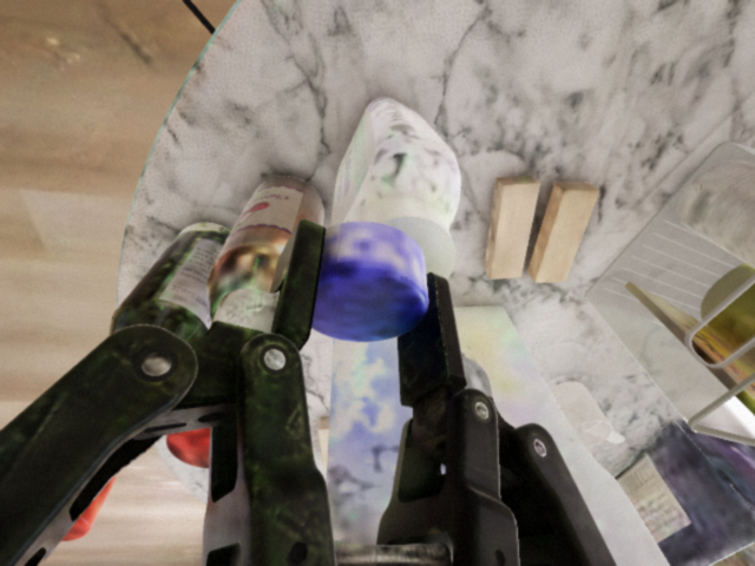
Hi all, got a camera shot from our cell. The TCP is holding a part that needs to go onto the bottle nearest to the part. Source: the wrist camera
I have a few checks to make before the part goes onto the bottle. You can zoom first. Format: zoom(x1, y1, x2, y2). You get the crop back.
zoom(150, 20, 520, 390)
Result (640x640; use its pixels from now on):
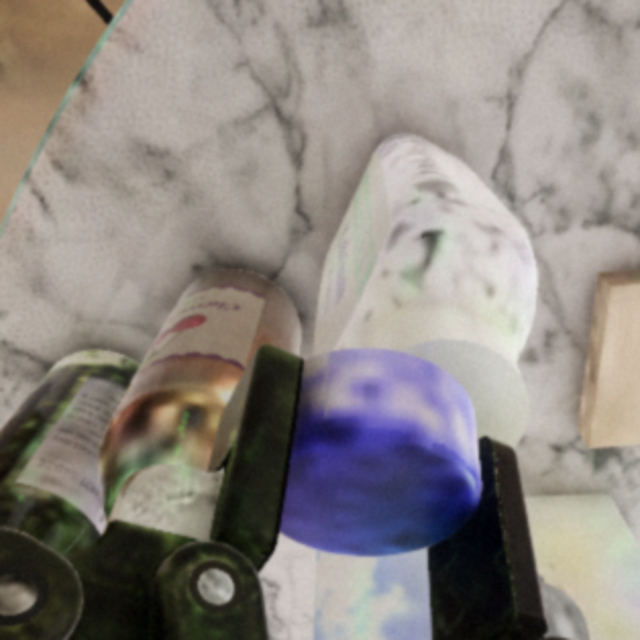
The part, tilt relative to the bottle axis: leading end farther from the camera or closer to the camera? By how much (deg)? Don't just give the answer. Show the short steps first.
If it were straight, the part would be seen about 32° from end-on
It's seen about 50° from end-on
Its rear end leans 50 - 32 = 18° farther from the camera, so its leading end points closer to the camera
=> Closer, 18 degrees
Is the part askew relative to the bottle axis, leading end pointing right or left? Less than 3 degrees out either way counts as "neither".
Right
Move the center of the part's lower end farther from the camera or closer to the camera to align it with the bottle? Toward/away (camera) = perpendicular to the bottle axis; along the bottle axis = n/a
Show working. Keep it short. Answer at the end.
Leading end at x=367, y=425, bottle at x=441, y=421
Gap along the axis ≈ 8.7 mm
Pushed straight on, it lands at x=366, y=401
Its miss has a component of 29.9 px closer to the camera
Scale that way ≈ 4.3 px/mm
Offset = 29.9 / 4.3 = 7.0 mm
=> Farther
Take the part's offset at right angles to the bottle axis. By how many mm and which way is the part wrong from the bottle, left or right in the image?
14.1 mm left
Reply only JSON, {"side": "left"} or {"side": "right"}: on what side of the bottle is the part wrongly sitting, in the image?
{"side": "left"}
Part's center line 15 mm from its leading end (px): x=364, y=493
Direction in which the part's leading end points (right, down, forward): [0.02, -0.80, 0.61]
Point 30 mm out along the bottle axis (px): x=462, y=519
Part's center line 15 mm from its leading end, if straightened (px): x=369, y=474
